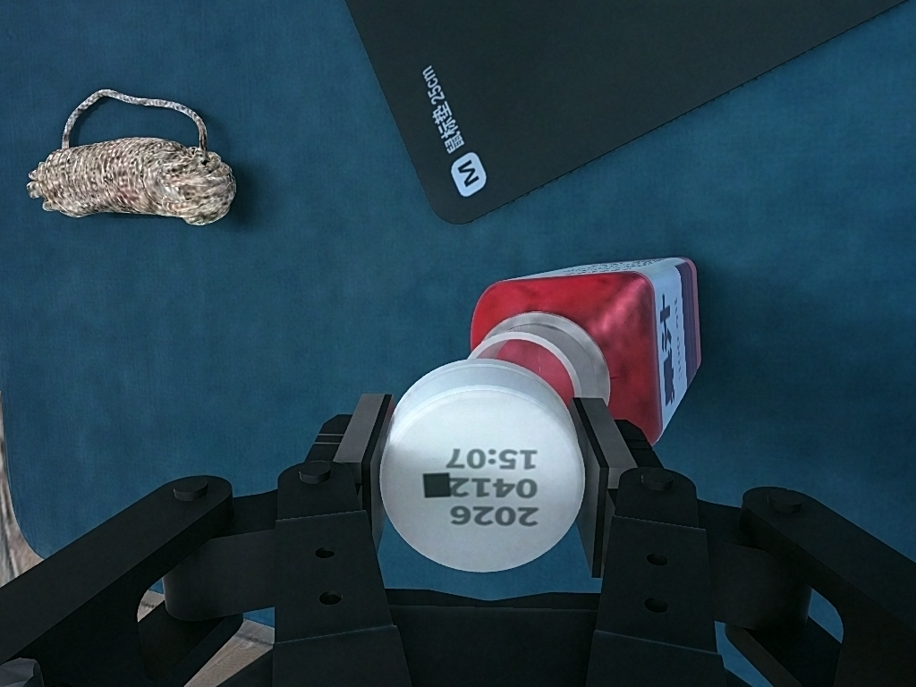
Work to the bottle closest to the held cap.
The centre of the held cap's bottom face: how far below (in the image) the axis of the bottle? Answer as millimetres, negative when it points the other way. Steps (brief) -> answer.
Leading end at [481, 447], bottle at [518, 396]
Gap along the axis ≈ 35.5 mm
Pushed straight on, it lands at [532, 409]
Its miss has a component of 11.7 px down in the image
Scale that way ≈ 3.77 px/mm
Offset = 11.7 / 3.77 = 3.1 mm
Final answer: +3.1

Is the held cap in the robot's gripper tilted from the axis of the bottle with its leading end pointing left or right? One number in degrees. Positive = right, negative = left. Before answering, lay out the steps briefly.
Leading end at [481, 447]
10 mm back along its center line: [481, 469]
If it were straight, that would be at [462, 461]
The difference has a component of 17.9 px right
At about 4.67 px/mm, that's 17.9 / 4.67 = 3.8 mm
Its back end leans asin(3.8 / 10) = 22° that way, so its leading end points left
Final answer: -22

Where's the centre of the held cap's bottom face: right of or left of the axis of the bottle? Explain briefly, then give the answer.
Leading end at [481, 447], bottle at [518, 396]
Gap along the axis ≈ 35.5 mm
Pushed straight on, it lands at [532, 409]
Its miss has a component of 15.0 px right
Scale that way ≈ 3.71 px/mm
Offset = 15.0 / 3.71 = 4.0 mm
Final answer: right

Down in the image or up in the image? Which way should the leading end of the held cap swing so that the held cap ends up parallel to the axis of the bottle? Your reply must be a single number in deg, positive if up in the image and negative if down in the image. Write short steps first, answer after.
Leading end at [481, 447]
10 mm back along its center line: [481, 469]
If it were straight, that would be at [462, 461]
The difference has a component of 6.1 px down in the image
At about 4.81 px/mm, that's 6.1 / 4.81 = 1.3 mm
Its back end leans asin(1.3 / 10) = 7° that way, so its leading end points up in the image
Final answer: -7
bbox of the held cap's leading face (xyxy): [386, 357, 575, 531]
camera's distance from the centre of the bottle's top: 18.6 cm
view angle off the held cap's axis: 25°
